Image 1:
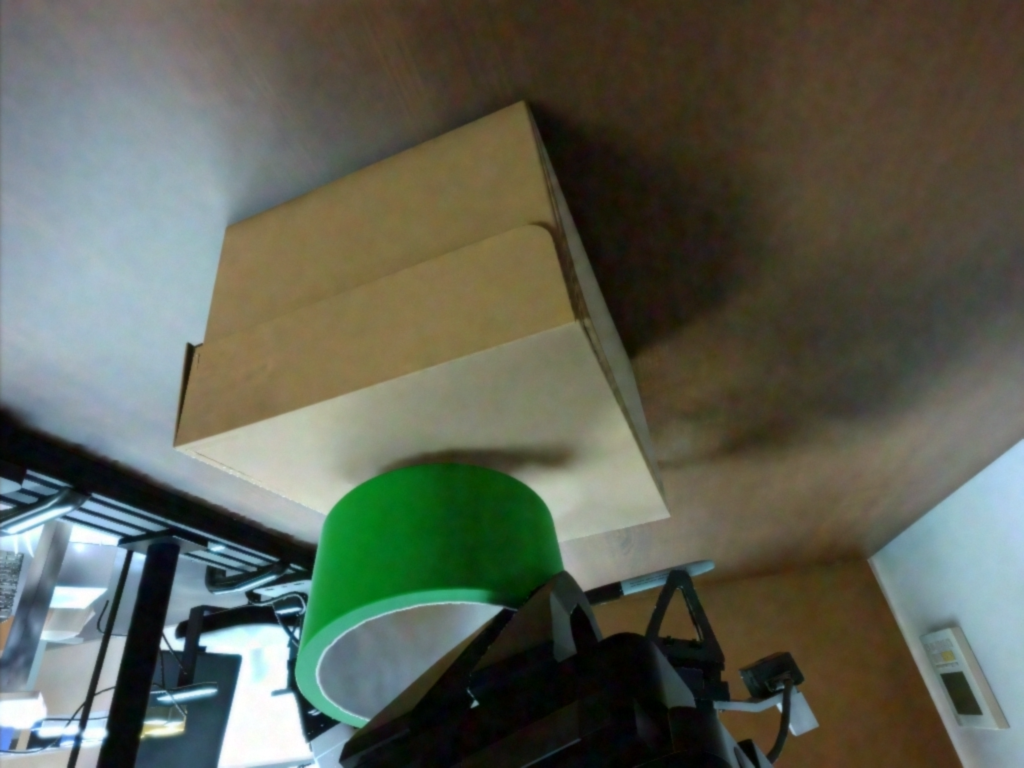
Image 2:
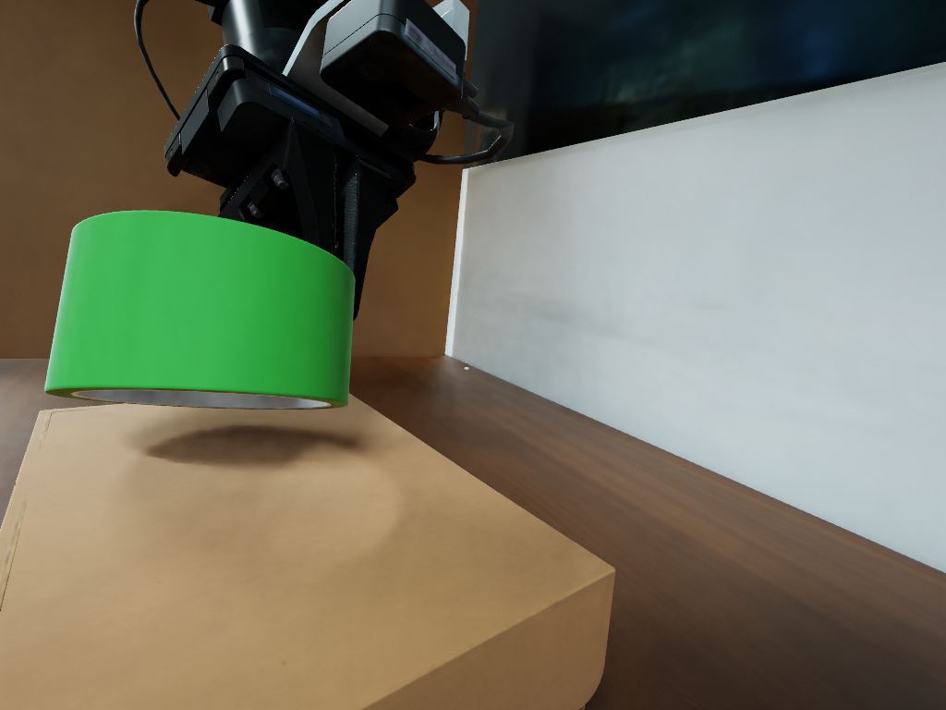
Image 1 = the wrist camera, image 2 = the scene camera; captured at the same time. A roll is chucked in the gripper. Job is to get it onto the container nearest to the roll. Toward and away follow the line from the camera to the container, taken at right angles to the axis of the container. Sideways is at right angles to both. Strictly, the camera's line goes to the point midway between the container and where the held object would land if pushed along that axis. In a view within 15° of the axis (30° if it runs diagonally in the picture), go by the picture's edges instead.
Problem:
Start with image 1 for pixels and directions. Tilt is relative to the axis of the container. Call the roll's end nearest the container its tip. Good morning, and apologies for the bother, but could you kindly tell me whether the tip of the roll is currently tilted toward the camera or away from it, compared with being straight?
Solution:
Away
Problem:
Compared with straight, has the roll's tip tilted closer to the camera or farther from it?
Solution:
Farther from the camera.
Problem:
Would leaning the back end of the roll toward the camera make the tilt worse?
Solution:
Yes
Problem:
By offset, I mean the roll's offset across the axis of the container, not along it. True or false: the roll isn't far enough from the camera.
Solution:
True
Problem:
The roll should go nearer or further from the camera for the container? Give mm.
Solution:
Further, 9.3 mm.
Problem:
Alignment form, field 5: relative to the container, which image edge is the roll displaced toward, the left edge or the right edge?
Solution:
Left edge
